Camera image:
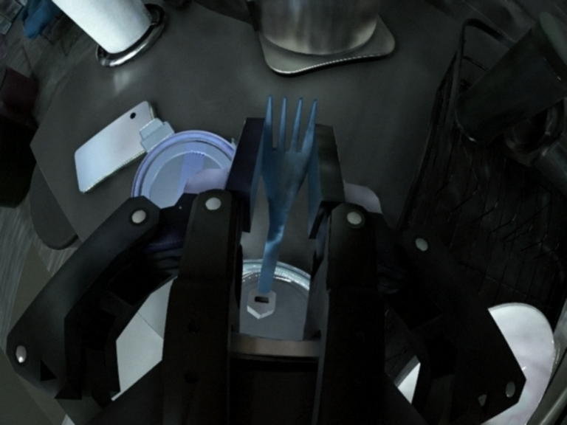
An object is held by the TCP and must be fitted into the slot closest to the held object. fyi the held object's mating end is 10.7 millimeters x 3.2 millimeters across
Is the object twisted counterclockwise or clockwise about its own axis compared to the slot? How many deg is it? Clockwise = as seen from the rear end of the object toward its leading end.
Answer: 3° counterclockwise
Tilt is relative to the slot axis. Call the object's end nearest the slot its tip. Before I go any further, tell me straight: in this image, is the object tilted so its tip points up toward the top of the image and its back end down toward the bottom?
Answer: No
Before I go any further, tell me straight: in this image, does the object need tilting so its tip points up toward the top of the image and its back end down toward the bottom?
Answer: Yes
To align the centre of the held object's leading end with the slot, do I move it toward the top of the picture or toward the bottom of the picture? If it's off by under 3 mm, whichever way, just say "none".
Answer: Down
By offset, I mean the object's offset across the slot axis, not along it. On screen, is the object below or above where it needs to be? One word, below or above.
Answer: above
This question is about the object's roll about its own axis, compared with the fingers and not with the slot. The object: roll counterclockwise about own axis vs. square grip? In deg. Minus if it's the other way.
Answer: 2
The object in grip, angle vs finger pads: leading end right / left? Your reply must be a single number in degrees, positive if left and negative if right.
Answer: 2
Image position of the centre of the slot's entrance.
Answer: x=261, y=299
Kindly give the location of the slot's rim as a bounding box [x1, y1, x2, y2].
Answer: [254, 296, 269, 303]
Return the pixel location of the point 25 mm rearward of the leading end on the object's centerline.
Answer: x=265, y=280
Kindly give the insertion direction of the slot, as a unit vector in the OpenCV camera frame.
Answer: [-0.12, 0.49, 0.86]
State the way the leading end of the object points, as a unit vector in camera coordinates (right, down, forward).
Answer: [-0.12, 0.63, 0.77]
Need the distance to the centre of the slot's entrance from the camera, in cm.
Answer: 23.6 cm
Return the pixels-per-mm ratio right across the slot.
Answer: 1.1
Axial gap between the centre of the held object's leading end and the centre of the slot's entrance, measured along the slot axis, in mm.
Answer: Can't tell exactly when looking along the axis: roughly 4 to 29 mm. A side view would help.
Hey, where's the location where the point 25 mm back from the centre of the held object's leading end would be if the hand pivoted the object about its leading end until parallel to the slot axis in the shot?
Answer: x=265, y=285
